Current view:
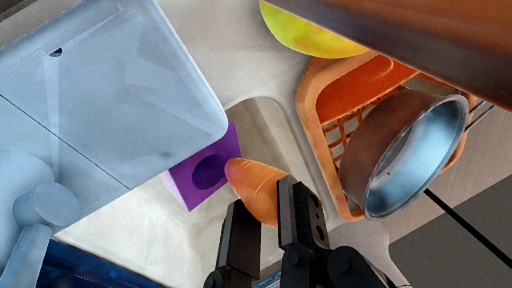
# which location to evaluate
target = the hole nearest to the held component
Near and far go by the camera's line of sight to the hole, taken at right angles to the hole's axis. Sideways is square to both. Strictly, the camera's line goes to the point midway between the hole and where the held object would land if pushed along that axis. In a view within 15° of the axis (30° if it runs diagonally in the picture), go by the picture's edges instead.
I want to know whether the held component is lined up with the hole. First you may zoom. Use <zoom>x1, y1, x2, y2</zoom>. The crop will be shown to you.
<zoom>150, 120, 270, 240</zoom>
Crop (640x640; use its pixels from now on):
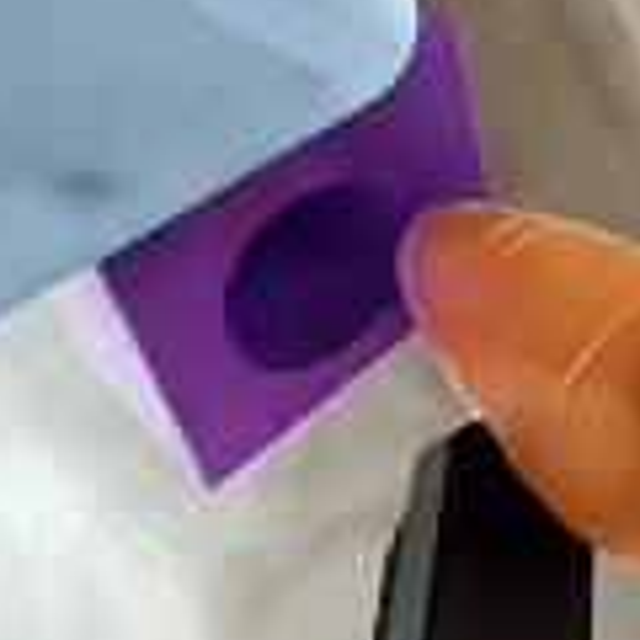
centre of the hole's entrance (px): (322, 276)
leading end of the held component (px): (415, 232)
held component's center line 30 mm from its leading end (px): (584, 355)
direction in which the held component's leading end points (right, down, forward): [-0.70, -0.41, 0.59]
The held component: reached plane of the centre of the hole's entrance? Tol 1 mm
yes
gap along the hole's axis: 0.3 mm
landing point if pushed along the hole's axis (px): (414, 231)
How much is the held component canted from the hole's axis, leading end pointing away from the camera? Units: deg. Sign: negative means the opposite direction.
1
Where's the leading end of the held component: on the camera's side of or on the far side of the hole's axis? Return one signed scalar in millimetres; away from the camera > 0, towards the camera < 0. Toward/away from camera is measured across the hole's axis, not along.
8.5
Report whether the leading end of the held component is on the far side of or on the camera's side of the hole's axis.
far side
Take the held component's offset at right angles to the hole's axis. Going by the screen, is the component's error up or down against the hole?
The error is up on the screen.
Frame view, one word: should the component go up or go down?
down
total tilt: 1°
